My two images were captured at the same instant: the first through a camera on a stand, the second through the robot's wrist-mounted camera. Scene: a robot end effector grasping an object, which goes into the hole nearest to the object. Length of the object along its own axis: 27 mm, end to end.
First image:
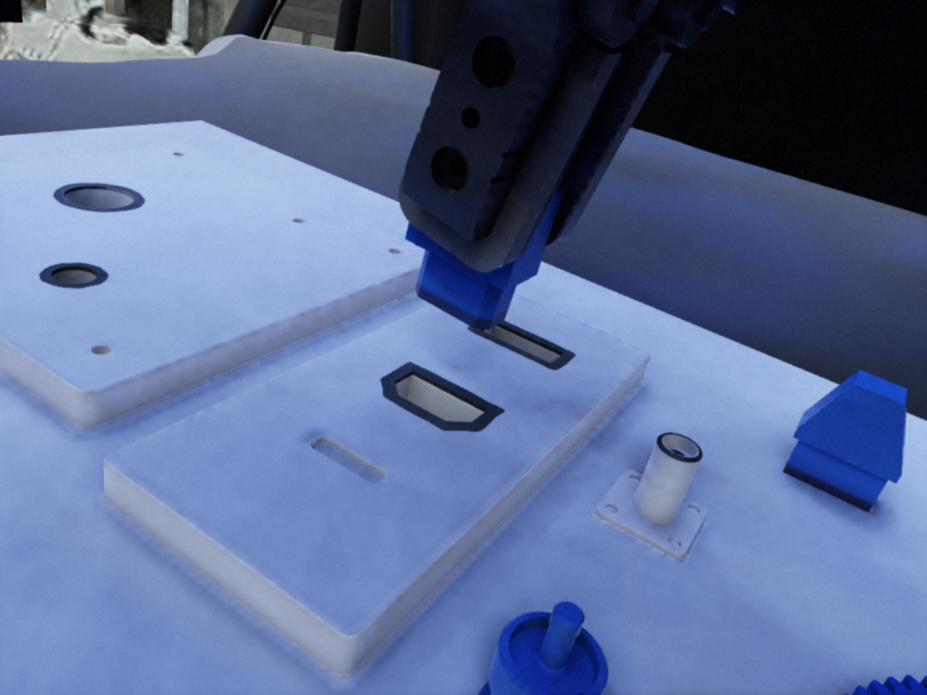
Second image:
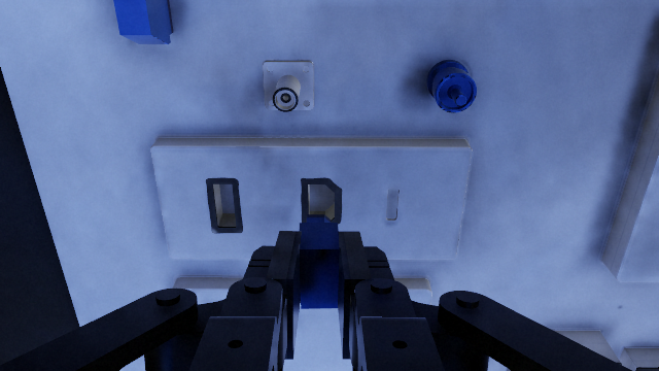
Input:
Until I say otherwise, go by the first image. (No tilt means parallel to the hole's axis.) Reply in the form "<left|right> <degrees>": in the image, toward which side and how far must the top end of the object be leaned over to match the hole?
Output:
left 4

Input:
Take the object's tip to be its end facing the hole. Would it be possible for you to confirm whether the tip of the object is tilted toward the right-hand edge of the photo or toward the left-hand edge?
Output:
It is tilted toward the left-hand edge.

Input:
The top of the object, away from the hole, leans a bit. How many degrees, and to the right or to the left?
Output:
4° to the right

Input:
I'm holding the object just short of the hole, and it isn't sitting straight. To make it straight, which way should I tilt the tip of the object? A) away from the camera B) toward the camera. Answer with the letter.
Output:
B
